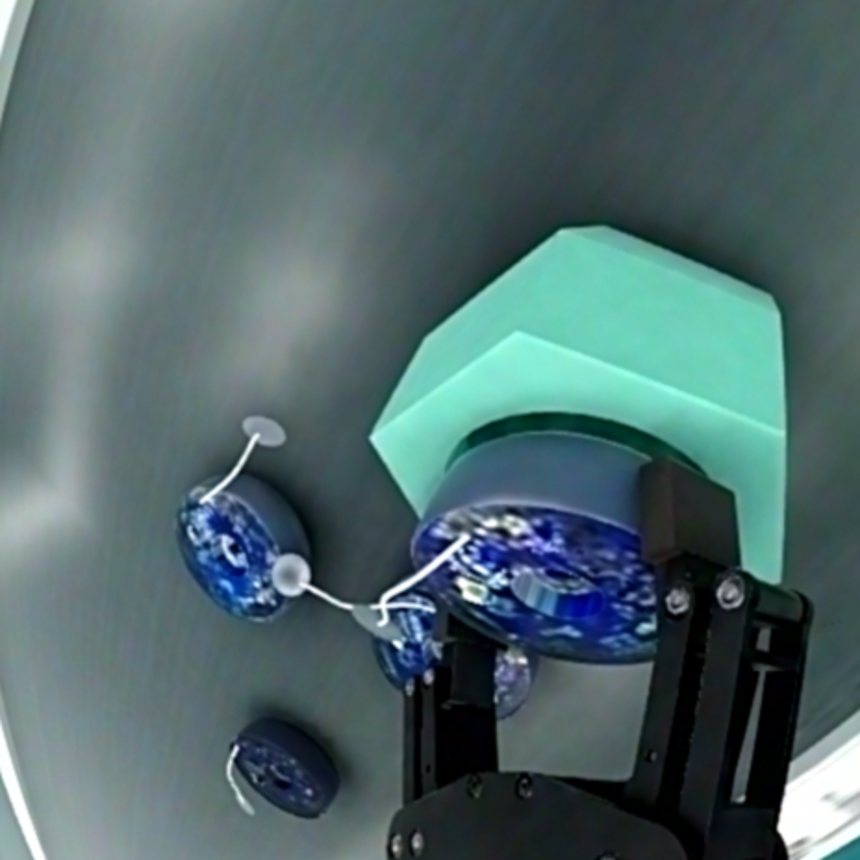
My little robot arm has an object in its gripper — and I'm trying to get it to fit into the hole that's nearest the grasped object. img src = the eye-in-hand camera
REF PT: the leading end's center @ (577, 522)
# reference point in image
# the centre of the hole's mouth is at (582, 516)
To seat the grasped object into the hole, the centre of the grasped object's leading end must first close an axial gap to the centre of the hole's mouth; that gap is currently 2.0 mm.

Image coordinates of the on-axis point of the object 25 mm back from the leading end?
(551, 618)

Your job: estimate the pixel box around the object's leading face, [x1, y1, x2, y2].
[450, 427, 711, 593]

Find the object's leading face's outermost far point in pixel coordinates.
(561, 585)

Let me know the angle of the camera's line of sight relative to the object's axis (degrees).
55 degrees

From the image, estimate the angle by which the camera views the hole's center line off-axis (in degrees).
55 degrees

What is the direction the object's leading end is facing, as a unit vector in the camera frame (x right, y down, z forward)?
[0.27, -0.73, 0.63]

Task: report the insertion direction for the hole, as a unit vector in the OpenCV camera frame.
[0.26, -0.74, 0.62]

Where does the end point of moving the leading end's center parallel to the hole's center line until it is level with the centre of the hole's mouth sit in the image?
(579, 515)
